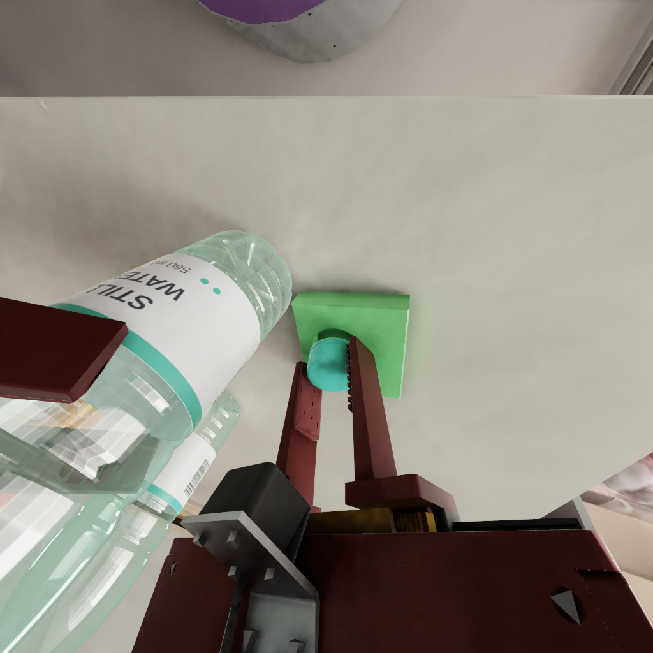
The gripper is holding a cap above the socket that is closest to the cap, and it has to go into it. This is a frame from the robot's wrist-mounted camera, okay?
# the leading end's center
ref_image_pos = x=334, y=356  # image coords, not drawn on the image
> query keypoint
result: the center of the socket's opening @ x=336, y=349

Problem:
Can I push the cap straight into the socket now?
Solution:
No. Swing the cap's back end 11° left, pivoting on its leading end. Then guide it straight in.
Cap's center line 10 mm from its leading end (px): x=333, y=368
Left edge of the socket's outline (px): x=313, y=340
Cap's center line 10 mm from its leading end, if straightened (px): x=330, y=367
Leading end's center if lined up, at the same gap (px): x=334, y=355
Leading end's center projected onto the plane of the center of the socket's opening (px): x=337, y=349
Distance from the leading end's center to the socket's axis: 0 mm
